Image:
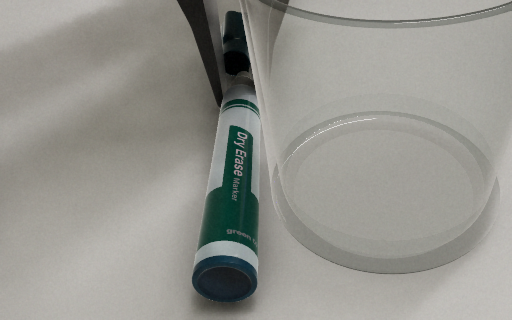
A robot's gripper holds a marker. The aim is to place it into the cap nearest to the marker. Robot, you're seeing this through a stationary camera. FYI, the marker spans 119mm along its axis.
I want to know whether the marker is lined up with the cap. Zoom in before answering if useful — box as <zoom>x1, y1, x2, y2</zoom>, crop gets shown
<zoom>190, 20, 290, 120</zoom>
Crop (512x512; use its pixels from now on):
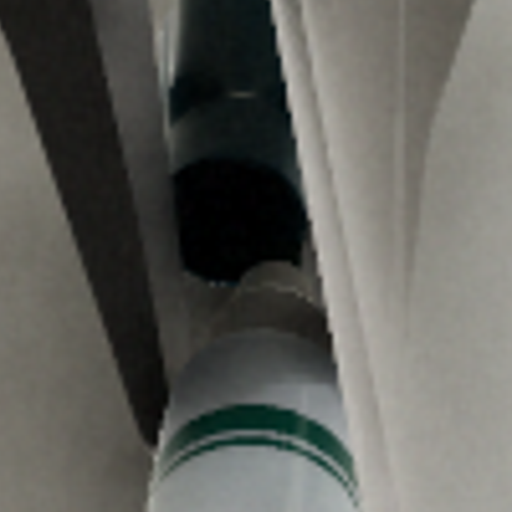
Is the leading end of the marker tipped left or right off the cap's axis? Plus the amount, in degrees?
right, 1°
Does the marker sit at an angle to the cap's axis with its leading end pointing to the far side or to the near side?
far side
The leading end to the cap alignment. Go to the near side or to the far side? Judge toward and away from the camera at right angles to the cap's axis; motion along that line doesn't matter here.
near side
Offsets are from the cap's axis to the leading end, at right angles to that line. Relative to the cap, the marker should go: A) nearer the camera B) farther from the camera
A
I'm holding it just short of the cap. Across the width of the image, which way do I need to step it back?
To the left.
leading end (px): (280, 254)
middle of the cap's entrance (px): (230, 223)
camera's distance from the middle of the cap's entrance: 24.9 cm
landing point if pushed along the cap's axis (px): (281, 241)
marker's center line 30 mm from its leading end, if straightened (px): (264, 458)
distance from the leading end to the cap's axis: 4.9 mm
